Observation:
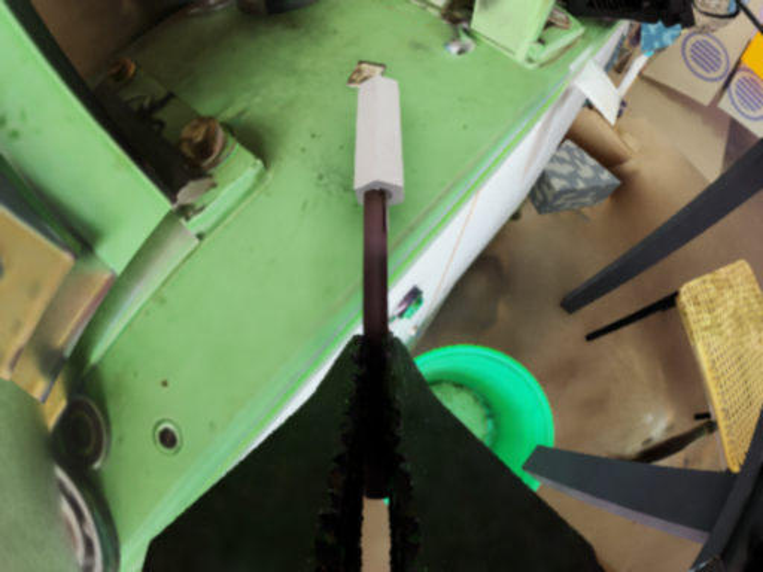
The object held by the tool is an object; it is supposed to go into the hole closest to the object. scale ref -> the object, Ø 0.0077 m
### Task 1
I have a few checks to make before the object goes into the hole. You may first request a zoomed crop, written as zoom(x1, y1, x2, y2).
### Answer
zoom(290, 160, 440, 310)
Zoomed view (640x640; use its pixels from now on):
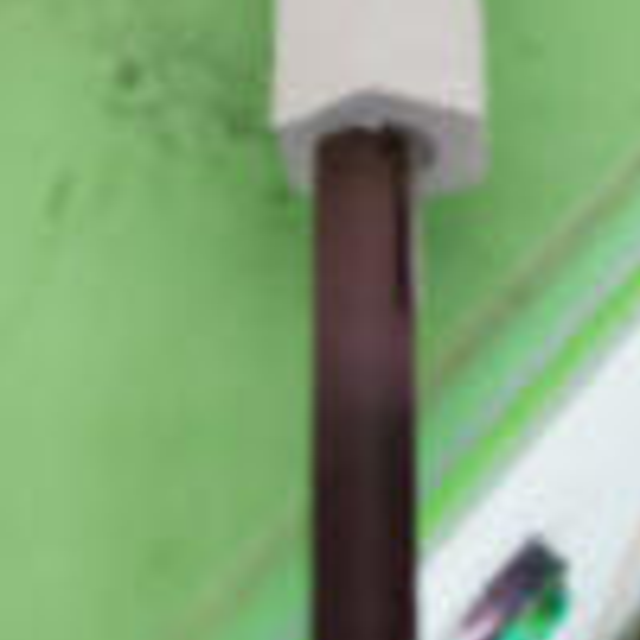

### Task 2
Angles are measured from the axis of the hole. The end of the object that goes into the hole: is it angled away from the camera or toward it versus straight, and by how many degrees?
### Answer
Toward the camera, 4°

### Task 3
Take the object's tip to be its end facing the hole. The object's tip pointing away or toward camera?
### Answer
toward

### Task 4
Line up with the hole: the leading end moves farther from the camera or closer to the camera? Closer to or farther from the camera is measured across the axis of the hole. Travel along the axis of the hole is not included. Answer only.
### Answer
Farther

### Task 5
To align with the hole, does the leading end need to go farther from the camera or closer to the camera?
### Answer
Farther

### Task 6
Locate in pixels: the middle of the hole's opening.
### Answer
[383, 153]

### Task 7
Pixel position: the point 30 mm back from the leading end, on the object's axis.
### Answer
[363, 524]

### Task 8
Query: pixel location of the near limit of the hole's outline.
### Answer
[383, 122]

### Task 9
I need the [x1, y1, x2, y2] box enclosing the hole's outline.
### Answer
[329, 123, 437, 181]

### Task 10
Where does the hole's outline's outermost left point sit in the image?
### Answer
[329, 153]

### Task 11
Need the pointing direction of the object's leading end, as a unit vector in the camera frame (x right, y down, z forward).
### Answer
[-0.01, -0.97, 0.26]

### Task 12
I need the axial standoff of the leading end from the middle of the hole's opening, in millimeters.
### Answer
2.3 mm

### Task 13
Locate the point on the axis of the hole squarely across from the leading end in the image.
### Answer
[383, 176]

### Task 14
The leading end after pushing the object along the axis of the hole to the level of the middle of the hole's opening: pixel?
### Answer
[362, 127]

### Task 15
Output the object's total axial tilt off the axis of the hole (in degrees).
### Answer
4 degrees
